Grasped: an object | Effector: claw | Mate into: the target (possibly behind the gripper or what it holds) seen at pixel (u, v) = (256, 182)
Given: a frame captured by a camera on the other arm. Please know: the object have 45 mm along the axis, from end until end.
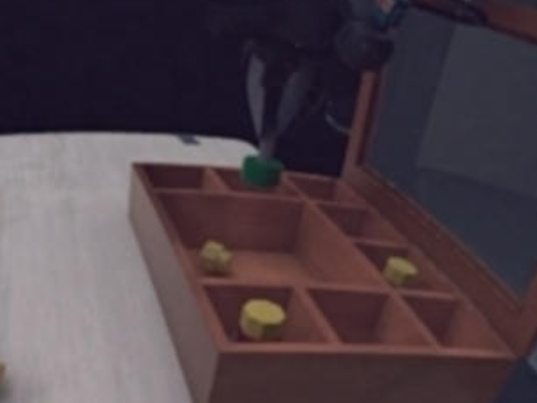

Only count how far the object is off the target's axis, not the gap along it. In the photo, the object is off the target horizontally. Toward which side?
The right side
